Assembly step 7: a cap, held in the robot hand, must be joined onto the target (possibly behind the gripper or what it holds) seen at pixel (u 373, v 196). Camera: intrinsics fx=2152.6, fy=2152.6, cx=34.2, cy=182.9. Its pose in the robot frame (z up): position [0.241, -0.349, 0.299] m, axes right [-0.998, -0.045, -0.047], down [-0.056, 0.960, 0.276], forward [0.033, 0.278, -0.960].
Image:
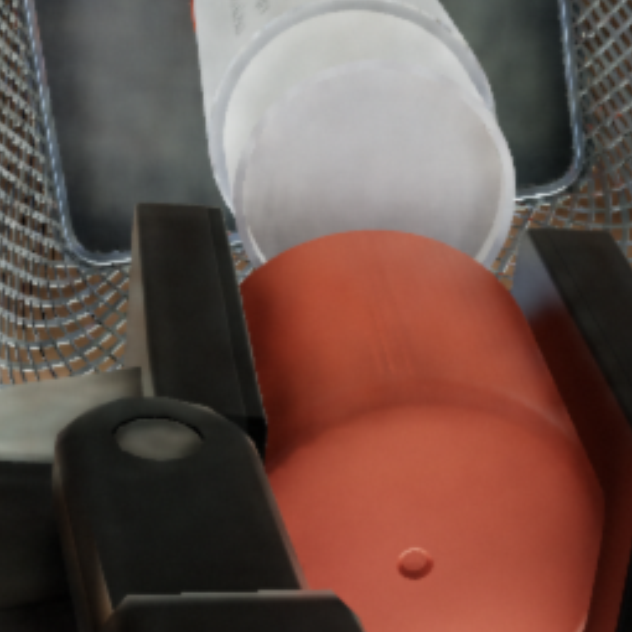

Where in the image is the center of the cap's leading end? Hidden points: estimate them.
(364, 387)
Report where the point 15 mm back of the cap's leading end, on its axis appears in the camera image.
(392, 483)
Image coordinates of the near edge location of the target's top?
(332, 65)
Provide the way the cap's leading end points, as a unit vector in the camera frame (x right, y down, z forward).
[0.01, -0.37, 0.93]
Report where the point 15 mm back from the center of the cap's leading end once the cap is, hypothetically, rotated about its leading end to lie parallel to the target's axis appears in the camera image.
(385, 464)
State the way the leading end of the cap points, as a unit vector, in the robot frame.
[0.04, -0.10, -0.99]
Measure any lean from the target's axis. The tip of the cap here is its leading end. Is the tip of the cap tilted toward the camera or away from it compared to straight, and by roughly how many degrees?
Toward the camera, 6°
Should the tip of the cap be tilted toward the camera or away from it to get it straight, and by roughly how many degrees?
Away from the camera, 6°
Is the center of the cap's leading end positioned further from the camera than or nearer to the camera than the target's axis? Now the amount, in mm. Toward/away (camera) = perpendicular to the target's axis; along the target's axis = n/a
Further, 10 mm
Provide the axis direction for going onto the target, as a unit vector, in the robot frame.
[0.00, 0.00, -1.00]
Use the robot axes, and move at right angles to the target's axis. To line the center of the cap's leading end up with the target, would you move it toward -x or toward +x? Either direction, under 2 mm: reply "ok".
ok
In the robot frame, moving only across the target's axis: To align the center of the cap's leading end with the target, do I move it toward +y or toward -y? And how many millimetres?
-y, 12 mm
